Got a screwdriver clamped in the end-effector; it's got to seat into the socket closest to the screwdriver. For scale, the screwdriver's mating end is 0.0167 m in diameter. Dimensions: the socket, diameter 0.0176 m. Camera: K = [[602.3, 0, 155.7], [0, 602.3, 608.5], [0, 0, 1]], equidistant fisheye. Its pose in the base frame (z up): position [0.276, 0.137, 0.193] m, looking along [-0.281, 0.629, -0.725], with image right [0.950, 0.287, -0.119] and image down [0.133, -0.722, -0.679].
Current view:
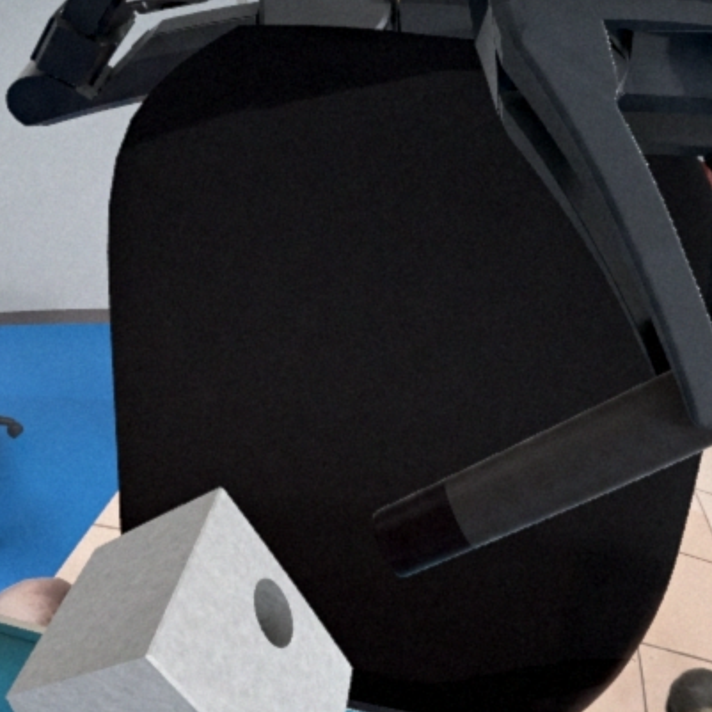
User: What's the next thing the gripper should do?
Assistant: Swing the screwdriver's rear end 4° down in the image and 2° farther from the camera, pivoting on its leading end. Move the screwdriver 0.68 cm down in the image and 0.91 cm closer to the camera. Then push it straight in.

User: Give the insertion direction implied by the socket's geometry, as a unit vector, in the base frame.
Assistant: [-0.83, 0.00, -0.55]

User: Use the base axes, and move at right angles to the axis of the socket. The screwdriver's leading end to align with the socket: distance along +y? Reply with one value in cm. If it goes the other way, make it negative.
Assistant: -1.13

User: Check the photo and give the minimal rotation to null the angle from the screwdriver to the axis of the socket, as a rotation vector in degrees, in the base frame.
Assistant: [1, 5, -1]

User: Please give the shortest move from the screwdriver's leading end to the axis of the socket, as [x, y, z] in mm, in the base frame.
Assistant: [-0.2, -11.3, 0.3]

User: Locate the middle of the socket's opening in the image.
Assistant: (274, 612)

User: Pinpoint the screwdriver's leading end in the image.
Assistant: (388, 544)

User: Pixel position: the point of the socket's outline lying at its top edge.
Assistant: (263, 578)

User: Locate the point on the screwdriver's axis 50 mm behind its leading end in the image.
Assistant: (584, 457)

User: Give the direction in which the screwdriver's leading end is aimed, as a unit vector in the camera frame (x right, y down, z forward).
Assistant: [-0.68, 0.32, 0.66]

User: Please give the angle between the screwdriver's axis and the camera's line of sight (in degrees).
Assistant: 72°

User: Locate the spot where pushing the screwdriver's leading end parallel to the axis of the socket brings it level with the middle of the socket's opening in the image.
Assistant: (282, 581)

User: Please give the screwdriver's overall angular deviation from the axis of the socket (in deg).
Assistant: 5°
